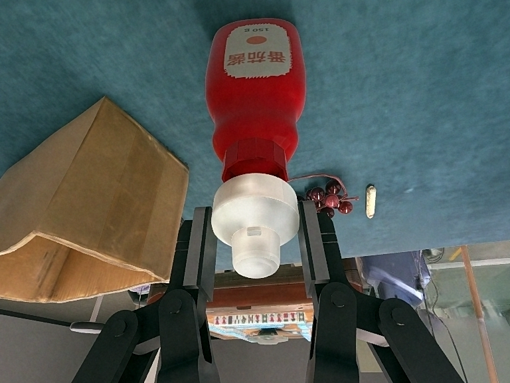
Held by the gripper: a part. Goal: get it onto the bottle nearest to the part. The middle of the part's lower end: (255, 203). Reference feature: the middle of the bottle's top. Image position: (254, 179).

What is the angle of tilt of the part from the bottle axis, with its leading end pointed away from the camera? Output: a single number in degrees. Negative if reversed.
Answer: +9
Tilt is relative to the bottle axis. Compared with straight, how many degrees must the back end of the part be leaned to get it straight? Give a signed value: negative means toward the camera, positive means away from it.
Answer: +9°
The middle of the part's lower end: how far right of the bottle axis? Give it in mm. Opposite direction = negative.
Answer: 0
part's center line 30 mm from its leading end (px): (256, 256)
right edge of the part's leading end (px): (296, 203)
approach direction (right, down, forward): [0.01, -0.82, 0.57]
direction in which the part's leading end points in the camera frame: [-0.01, -0.71, 0.70]
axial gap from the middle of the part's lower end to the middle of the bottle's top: 15 mm
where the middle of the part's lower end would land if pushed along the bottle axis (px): (255, 179)
